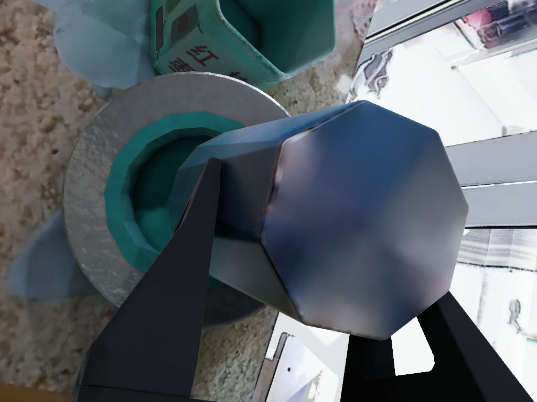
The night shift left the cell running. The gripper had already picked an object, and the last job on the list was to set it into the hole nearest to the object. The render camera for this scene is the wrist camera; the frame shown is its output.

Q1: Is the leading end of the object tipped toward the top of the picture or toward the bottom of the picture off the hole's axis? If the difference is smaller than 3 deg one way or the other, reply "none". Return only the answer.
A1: none

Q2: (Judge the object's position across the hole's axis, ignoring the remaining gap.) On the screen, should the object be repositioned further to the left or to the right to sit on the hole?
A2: It should be repositioned further to the left.

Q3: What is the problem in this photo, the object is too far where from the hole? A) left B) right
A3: B

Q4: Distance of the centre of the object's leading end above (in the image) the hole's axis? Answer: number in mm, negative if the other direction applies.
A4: -3.0

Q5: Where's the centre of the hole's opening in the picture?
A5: (196, 200)

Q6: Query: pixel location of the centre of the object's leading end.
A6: (245, 206)

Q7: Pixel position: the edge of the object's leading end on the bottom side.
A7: (244, 282)

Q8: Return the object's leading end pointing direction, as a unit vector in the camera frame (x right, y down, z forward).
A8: [-0.34, -0.02, 0.94]

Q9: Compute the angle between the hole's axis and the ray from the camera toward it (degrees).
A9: 4 deg

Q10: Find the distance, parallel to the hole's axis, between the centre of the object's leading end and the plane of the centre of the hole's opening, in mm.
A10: Unclear when looking along the axis: about 0 to 19 mm. A side view would settle it.

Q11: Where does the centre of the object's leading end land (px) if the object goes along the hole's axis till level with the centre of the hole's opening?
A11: (244, 206)

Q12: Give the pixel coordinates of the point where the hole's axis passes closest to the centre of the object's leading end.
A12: (195, 200)
